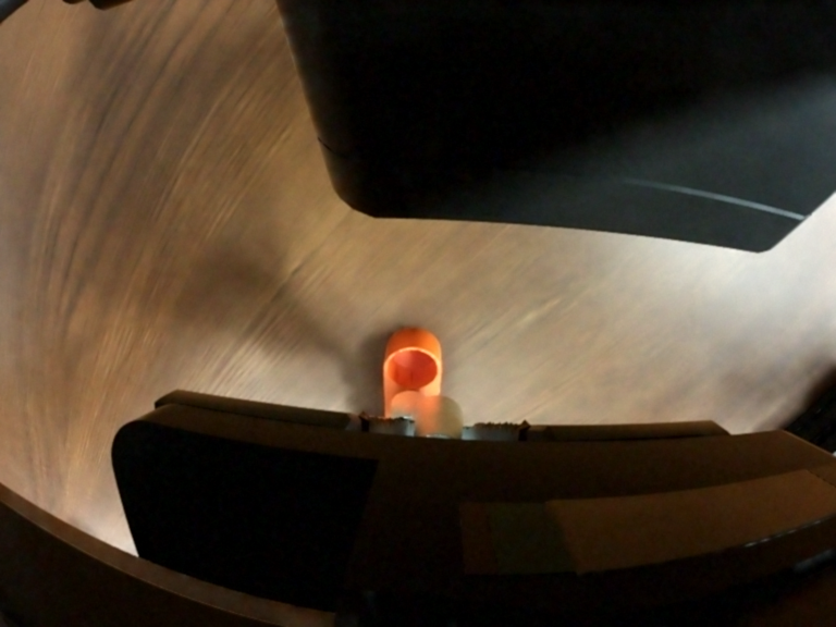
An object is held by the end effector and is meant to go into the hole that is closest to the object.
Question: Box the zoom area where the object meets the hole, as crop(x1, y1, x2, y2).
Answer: crop(310, 330, 500, 520)
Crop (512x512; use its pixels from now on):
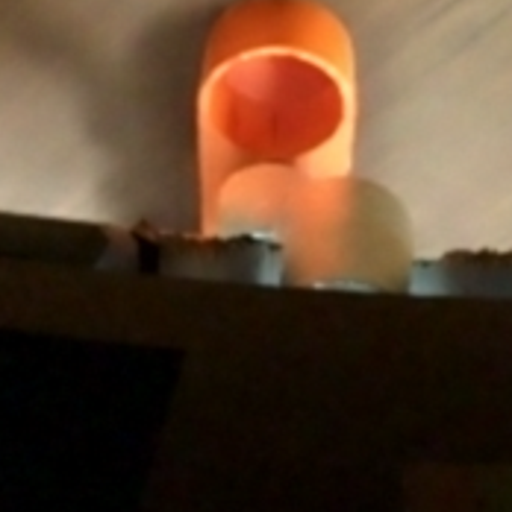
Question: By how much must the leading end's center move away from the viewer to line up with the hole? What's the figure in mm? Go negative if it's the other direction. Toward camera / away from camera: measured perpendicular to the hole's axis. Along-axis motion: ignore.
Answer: -8
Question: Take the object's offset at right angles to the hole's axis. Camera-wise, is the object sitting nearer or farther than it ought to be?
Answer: farther
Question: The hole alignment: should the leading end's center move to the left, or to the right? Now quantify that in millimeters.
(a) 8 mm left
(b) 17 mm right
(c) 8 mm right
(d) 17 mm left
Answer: a
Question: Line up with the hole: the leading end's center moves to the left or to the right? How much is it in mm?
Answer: Left, 8 mm
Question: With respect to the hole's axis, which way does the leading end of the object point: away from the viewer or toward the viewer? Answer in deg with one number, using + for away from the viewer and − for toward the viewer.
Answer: 14
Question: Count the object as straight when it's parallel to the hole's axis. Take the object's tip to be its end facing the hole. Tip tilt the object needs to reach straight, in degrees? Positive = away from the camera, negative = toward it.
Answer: -14°
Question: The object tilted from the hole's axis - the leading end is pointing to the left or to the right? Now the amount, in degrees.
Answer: Right, 2 degrees
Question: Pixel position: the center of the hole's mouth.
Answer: (276, 107)
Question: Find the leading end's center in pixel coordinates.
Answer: (343, 233)
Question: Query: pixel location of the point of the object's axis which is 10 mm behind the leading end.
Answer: (343, 282)
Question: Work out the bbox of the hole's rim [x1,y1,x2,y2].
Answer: [209, 54, 343, 157]
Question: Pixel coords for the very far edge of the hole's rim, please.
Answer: (276, 157)
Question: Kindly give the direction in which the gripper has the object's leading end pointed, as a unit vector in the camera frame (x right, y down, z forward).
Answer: [0.05, -0.30, 0.95]
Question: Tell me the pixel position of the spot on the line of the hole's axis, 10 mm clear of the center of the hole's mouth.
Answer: (273, 164)
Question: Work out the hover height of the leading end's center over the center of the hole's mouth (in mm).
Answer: 13 mm
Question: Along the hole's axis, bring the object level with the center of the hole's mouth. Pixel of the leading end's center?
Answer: (342, 158)
